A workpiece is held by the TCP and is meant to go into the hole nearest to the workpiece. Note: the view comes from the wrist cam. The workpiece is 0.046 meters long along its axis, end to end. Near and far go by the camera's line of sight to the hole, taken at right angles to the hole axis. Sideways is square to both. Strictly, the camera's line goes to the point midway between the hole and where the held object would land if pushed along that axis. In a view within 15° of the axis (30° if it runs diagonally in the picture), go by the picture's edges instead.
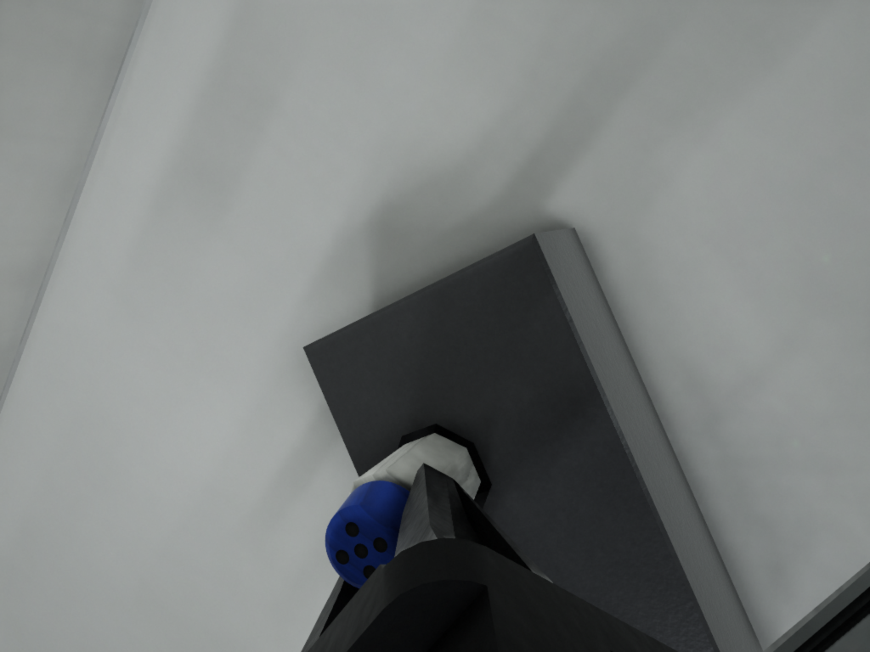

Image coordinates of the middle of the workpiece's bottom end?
(438, 476)
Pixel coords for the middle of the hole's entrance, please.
(439, 477)
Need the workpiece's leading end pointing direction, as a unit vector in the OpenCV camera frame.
[0.33, -0.10, 0.94]
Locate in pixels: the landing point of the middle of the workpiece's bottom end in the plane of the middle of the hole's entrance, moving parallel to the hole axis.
(444, 470)
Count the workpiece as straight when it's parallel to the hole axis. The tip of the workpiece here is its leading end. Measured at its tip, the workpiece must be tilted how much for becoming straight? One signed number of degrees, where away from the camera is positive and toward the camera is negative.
-7.8°
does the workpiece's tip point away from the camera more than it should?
yes
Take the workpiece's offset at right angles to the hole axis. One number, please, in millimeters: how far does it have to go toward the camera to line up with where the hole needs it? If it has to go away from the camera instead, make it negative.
-3 mm
